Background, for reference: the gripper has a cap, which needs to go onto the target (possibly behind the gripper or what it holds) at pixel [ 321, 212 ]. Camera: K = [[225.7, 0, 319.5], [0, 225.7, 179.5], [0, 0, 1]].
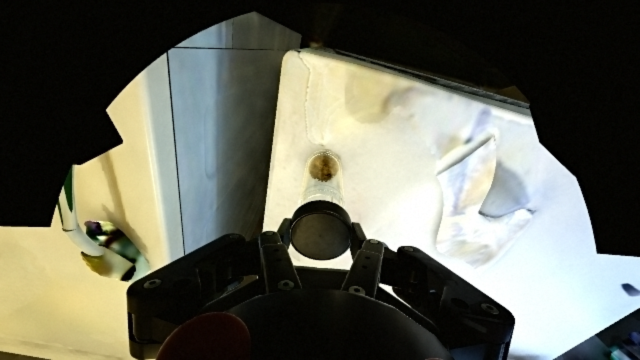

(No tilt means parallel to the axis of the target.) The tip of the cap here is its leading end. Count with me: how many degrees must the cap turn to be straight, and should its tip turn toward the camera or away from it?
3.1 degrees, toward the camera.
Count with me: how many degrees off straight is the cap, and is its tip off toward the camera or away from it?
3.1 degrees, away from the camera.
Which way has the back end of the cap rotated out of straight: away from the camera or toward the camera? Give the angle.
Toward the camera, 3.1°
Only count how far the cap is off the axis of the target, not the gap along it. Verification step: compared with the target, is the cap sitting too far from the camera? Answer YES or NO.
NO
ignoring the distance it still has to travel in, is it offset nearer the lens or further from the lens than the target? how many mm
nearer the lens, 11 mm
